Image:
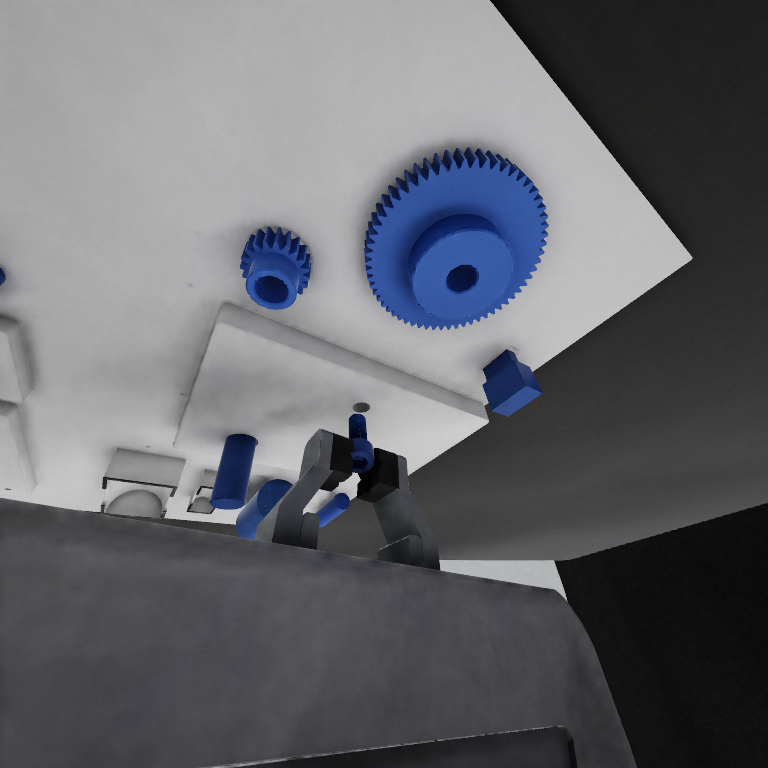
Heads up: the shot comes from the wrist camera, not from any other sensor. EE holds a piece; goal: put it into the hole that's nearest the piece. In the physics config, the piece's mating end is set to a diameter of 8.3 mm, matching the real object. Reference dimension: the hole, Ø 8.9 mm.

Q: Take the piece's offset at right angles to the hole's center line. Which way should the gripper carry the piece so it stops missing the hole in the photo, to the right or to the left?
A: It should carry it to the right.
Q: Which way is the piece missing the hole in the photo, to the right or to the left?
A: It's missing it to the left.
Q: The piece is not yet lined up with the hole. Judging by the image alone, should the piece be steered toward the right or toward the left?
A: Toward the right
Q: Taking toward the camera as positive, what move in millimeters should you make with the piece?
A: -5 mm
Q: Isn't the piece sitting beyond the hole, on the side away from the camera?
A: No
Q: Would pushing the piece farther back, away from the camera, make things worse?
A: No
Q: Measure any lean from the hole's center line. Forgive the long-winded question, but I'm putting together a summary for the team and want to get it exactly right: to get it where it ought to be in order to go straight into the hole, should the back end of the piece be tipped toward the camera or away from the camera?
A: Away
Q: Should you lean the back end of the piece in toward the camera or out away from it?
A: away
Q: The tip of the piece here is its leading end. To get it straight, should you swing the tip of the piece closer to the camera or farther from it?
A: closer
